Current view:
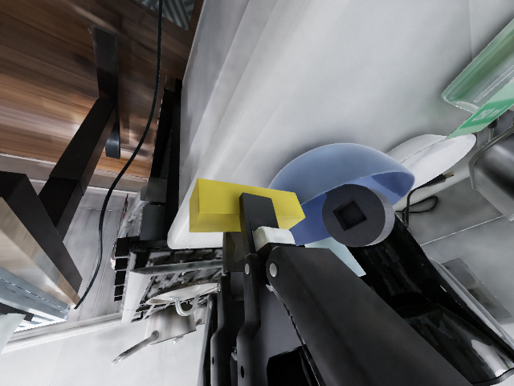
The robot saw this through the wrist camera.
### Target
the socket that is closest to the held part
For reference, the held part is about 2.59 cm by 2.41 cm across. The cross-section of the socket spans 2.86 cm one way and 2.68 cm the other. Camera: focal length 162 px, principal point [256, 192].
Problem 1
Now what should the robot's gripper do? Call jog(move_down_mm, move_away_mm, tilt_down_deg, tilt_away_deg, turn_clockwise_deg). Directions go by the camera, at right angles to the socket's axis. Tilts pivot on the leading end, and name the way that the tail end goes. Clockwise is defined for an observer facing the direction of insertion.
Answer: jog(-0.2, -3.7, 1, 0, -1)
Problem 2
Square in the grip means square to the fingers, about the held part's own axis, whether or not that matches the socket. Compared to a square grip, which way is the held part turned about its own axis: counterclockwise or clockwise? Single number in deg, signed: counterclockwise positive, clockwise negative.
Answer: -2
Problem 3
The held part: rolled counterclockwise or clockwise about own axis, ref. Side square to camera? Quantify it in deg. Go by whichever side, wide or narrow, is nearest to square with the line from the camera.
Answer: Counterclockwise, 32°
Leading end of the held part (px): [290, 212]
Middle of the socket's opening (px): [348, 214]
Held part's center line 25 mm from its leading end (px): [267, 210]
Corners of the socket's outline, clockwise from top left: [332, 211], [352, 197], [367, 219], [344, 231]
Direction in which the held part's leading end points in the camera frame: [0.85, 0.11, 0.52]
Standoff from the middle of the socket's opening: 83.0 mm
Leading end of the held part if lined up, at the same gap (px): [293, 212]
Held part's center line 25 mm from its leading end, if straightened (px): [266, 211]
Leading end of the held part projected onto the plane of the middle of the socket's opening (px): [344, 214]
